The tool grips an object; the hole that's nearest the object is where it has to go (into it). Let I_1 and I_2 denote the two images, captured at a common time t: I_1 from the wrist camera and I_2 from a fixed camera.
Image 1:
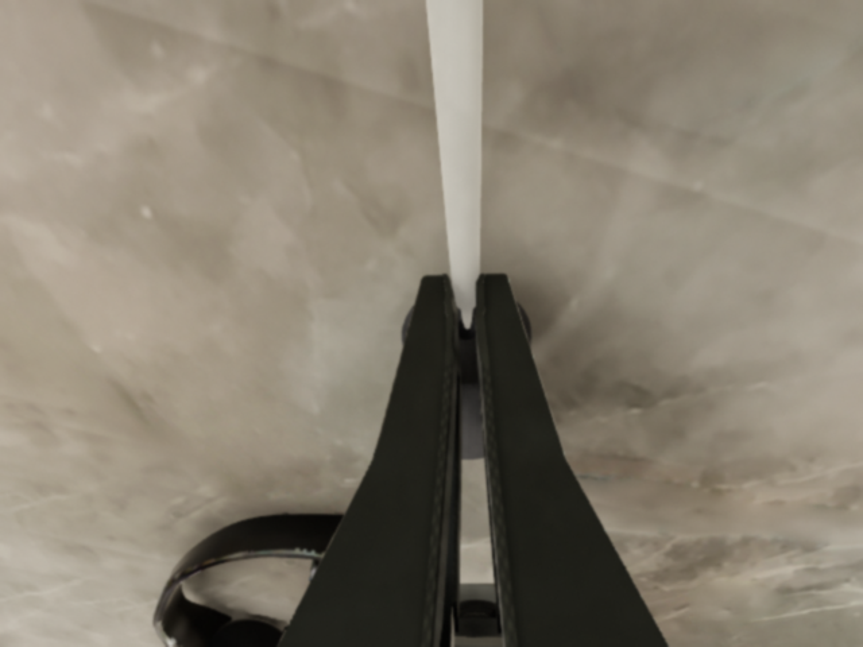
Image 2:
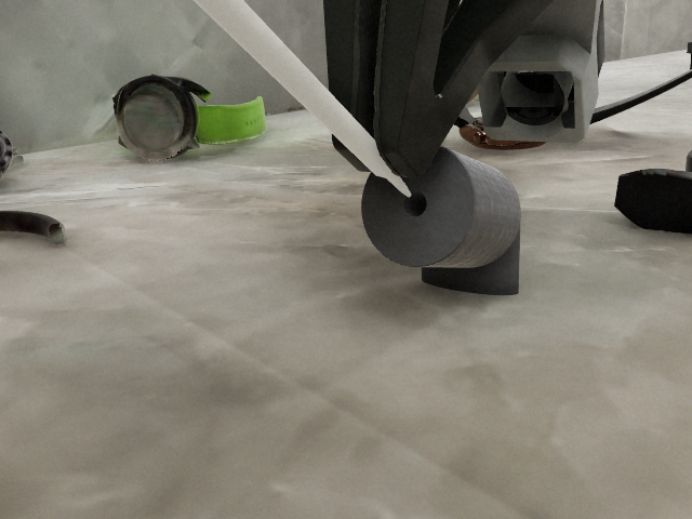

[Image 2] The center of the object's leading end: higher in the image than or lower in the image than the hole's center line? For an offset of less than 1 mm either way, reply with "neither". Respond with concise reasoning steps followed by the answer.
Leading end at [409, 195], hole at [415, 204]
Gap along the axis ≈ 2.8 mm
Pushed straight in, it lands at [415, 196]
Its miss has a component of 7.6 px up in the image
Scale that way ≈ 4.67 px/mm
Offset = 7.6 / 4.67 = 1.6 mm
=> higher
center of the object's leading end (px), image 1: [467, 327]
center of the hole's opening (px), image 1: [466, 329]
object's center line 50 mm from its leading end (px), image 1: [460, 165]
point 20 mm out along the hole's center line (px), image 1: [464, 260]
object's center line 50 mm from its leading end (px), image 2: [287, 72]
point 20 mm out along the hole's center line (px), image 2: [371, 195]
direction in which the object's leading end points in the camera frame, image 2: [0.44, 0.29, 0.85]
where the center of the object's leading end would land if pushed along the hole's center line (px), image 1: [467, 336]

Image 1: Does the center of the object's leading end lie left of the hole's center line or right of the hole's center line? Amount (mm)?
right, 0.3 mm

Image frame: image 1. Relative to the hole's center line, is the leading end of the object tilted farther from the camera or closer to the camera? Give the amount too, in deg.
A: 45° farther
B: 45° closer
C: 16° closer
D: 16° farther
D

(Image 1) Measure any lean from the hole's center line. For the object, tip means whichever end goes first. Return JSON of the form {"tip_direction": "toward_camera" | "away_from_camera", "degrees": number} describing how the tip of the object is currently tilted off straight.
{"tip_direction": "away_from_camera", "degrees": 16}
